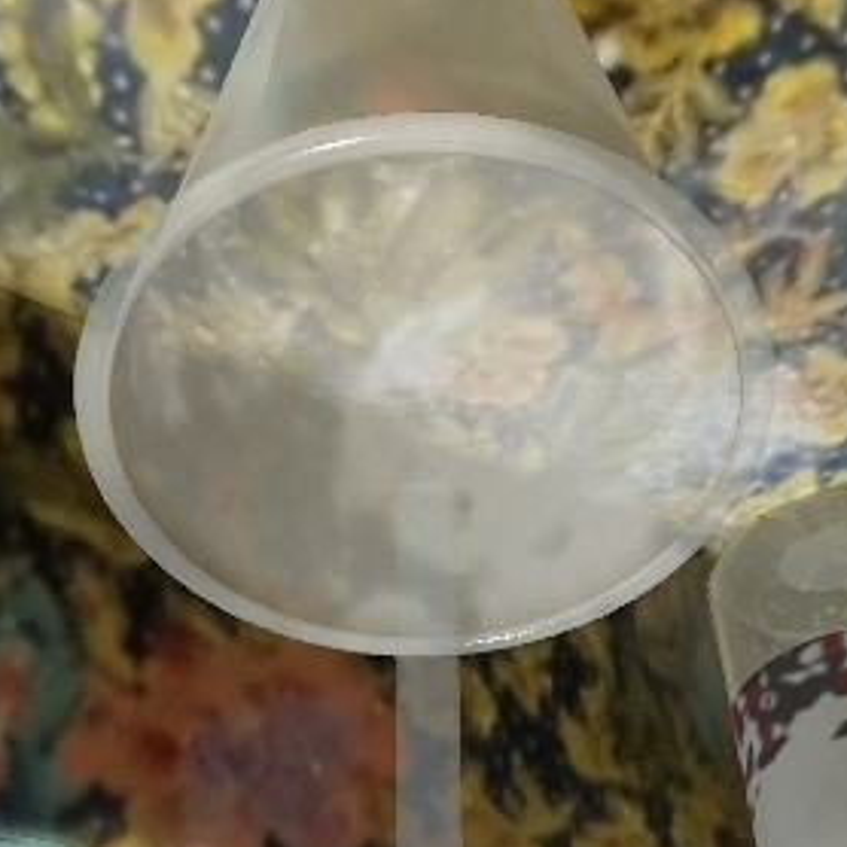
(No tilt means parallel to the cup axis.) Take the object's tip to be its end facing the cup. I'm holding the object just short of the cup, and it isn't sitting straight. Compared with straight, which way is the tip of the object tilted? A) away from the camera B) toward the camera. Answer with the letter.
B

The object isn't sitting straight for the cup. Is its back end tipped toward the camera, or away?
Away

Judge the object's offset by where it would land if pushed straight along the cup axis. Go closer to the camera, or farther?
Closer.

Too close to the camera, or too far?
Too far.

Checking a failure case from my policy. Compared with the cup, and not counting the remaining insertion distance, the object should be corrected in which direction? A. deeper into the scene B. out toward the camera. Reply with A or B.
B
